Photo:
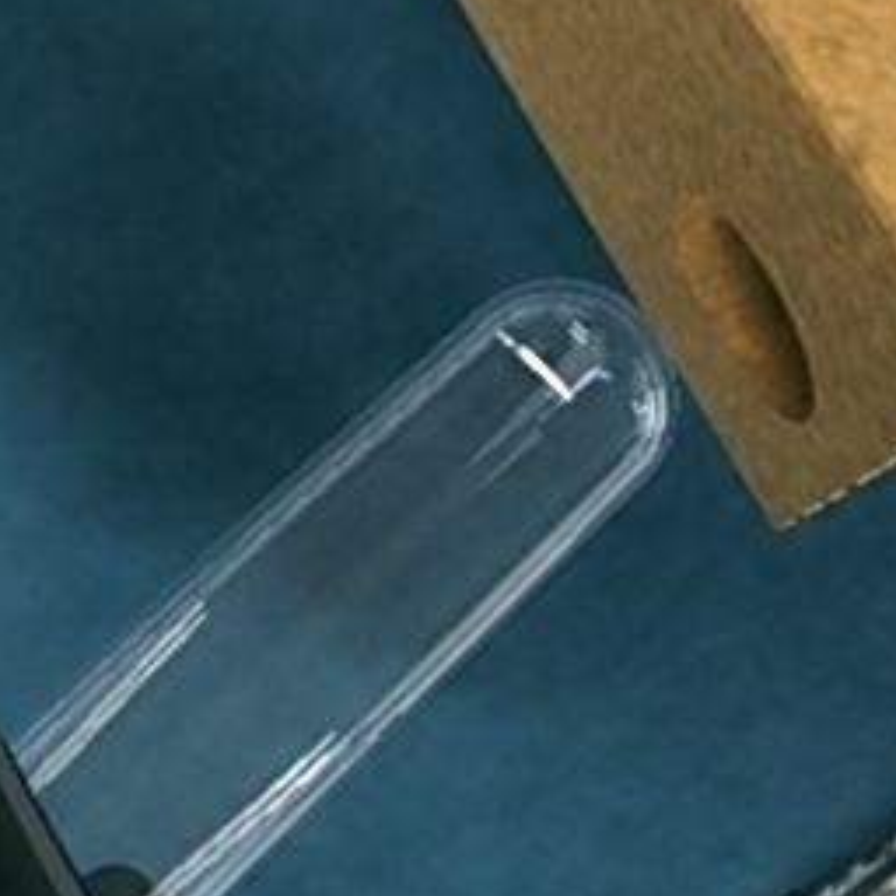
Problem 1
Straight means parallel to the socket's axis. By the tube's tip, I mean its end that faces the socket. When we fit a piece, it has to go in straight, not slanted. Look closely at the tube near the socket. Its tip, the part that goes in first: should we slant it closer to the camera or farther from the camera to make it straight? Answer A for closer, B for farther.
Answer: A

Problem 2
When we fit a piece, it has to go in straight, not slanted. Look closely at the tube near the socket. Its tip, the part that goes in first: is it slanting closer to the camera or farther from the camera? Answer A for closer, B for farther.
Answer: B

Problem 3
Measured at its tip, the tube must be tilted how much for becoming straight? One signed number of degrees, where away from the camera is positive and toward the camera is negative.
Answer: -14°

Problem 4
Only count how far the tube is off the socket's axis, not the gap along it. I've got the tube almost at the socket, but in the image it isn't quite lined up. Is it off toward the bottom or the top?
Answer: top

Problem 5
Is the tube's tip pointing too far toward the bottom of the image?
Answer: No

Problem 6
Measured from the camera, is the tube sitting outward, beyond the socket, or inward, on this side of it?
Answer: Outward

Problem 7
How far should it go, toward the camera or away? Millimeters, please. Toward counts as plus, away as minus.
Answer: +5.2 mm

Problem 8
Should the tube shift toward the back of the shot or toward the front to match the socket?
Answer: Toward the front
